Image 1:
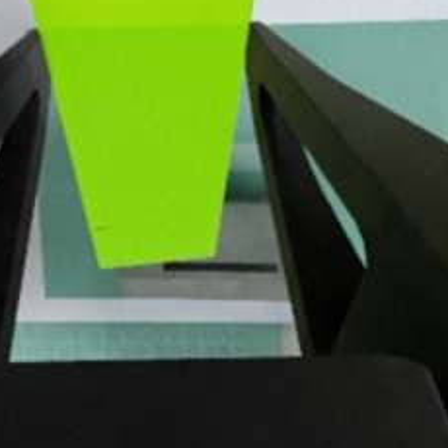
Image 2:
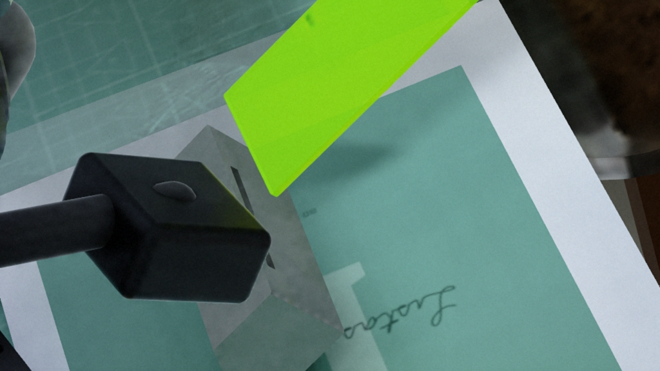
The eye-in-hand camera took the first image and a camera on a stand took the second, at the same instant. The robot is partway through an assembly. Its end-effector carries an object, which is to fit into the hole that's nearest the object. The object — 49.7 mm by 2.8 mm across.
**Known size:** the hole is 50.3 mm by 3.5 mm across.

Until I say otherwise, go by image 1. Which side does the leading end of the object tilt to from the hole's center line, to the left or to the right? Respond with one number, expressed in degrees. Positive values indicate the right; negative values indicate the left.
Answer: 0

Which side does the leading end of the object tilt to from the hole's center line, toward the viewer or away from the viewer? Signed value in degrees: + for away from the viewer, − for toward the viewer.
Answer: -1

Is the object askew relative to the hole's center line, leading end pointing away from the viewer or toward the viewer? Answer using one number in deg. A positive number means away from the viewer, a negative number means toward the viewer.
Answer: -1

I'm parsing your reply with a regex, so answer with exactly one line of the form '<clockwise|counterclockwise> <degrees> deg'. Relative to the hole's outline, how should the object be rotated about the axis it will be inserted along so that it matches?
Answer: clockwise 6 deg

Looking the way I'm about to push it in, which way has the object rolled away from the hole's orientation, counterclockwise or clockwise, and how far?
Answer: Counterclockwise, 6°.
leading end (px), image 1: (157, 259)
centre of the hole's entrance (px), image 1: (219, 267)
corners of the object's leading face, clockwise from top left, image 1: (100, 261), (212, 249), (213, 257), (100, 269)
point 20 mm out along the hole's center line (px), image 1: (223, 250)
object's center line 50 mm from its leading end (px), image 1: (154, 208)
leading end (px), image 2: (248, 145)
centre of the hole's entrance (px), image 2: (252, 216)
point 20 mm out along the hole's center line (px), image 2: (293, 175)
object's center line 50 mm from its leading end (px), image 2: (352, 42)
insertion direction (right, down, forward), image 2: [-0.67, 0.67, 0.33]
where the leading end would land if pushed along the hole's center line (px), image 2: (231, 162)
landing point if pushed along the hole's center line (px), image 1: (157, 266)

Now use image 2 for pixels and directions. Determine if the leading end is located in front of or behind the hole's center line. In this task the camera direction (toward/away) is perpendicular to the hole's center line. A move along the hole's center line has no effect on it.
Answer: behind

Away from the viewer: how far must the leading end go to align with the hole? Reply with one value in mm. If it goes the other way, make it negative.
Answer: -22
